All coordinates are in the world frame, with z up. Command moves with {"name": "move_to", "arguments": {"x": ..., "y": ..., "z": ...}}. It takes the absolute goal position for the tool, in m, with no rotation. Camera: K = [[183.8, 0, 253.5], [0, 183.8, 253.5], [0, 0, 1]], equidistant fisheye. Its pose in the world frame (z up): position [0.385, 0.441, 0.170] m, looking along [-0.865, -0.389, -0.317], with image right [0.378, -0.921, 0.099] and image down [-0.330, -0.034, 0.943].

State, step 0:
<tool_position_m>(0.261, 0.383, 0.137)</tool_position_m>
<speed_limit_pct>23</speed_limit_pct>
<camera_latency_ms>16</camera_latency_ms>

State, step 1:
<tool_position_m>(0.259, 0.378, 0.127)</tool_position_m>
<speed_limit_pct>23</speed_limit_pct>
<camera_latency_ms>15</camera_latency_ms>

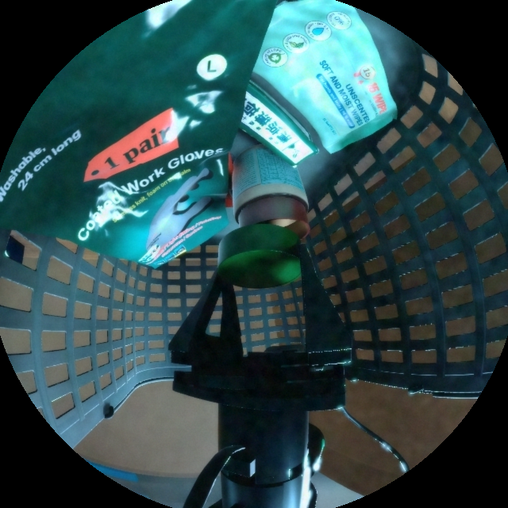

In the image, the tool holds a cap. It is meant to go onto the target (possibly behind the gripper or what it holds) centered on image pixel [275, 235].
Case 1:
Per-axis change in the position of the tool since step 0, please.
(-0.002, -0.005, -0.010)
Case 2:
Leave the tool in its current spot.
{"name": "move_to", "arguments": {"x": 0.259, "y": 0.378, "z": 0.127}}
